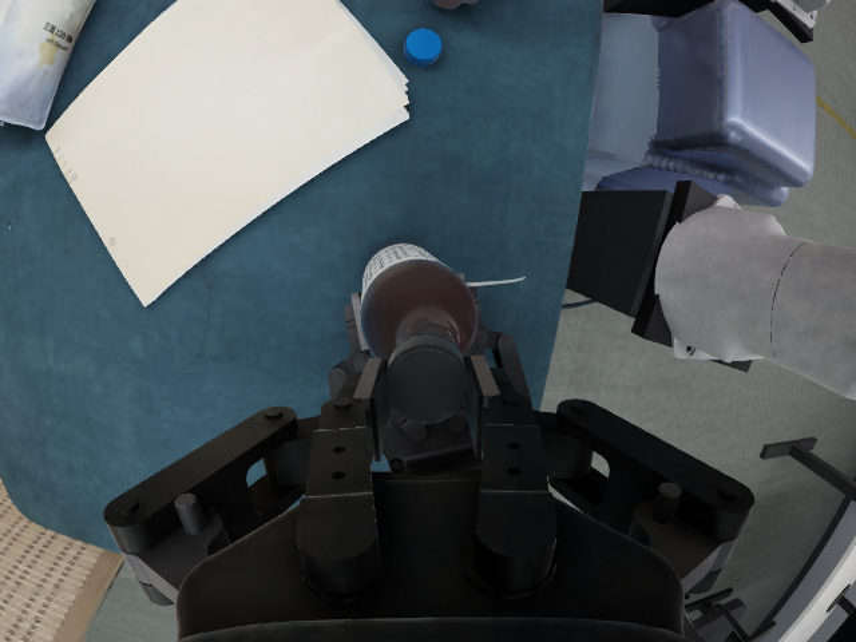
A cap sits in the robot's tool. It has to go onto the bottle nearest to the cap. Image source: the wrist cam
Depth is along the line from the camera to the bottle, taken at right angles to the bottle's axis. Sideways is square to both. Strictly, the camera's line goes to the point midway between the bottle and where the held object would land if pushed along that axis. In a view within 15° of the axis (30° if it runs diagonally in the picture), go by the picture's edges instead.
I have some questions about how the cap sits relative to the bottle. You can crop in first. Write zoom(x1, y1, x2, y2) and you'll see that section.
zoom(340, 250, 500, 410)
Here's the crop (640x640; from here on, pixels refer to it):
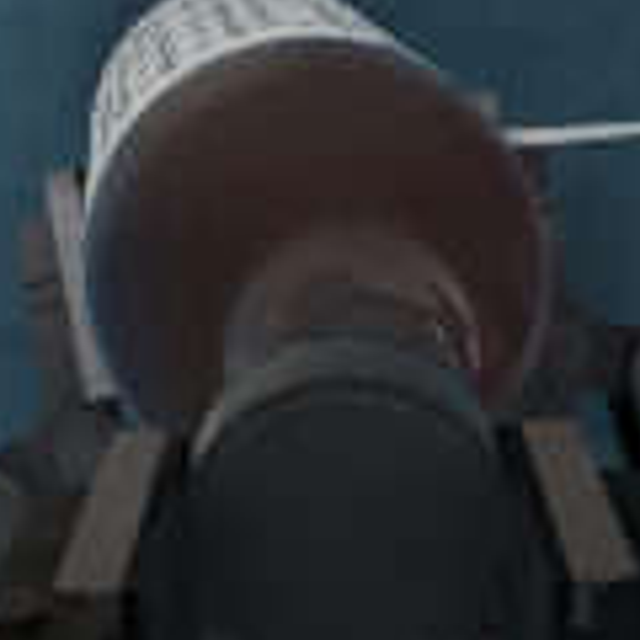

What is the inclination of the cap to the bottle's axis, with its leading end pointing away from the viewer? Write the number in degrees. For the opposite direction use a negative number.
7

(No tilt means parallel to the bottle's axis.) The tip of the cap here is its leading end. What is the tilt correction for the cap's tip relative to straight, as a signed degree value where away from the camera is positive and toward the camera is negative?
-7°

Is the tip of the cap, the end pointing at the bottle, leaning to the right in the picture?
Yes

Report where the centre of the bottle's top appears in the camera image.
(374, 395)

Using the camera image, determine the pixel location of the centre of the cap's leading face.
(347, 477)

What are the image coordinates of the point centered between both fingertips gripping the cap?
(347, 551)

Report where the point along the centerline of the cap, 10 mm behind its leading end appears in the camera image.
(346, 510)

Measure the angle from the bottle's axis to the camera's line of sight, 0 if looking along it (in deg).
21

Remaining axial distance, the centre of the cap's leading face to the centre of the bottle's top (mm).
23 mm

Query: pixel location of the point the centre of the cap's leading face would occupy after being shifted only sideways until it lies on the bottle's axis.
(412, 472)

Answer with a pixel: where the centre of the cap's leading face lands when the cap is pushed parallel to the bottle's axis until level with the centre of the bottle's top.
(317, 399)
